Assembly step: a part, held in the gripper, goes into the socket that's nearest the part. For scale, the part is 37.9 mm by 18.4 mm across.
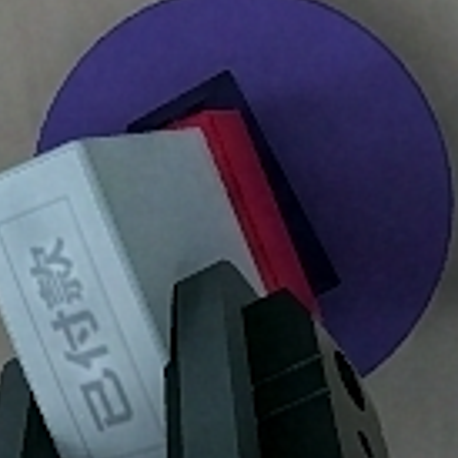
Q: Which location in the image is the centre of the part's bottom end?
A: [230, 236]

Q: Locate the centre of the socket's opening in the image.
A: [230, 204]

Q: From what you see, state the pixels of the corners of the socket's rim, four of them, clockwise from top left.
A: [123, 127], [229, 67], [342, 284], [231, 338]

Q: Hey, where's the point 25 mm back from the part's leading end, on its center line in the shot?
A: [191, 262]

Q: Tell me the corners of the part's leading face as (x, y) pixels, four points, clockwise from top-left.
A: [139, 149], [238, 108], [324, 323], [223, 358]

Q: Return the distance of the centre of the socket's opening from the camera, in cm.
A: 14.9 cm

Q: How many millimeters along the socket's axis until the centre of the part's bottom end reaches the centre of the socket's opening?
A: Unclear when looking along the axis: probably 0 to 7 mm. A look from the side would help.

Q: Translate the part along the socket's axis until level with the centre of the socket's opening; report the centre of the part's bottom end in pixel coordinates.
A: [235, 233]

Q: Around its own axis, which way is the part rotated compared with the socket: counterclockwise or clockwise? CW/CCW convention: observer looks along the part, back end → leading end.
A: Clockwise

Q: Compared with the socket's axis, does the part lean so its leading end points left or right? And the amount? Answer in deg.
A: 0 deg

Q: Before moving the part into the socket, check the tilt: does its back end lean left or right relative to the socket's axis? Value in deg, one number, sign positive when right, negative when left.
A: 0

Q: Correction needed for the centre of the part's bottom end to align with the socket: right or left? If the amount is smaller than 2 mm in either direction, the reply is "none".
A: none

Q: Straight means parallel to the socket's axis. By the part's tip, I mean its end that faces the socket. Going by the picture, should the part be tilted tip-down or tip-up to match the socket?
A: tip-down

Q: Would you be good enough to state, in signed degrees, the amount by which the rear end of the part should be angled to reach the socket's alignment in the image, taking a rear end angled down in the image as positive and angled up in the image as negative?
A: -2°

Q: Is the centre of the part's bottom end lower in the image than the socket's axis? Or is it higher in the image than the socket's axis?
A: Lower

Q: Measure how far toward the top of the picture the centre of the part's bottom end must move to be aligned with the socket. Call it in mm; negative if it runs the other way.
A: 4.9
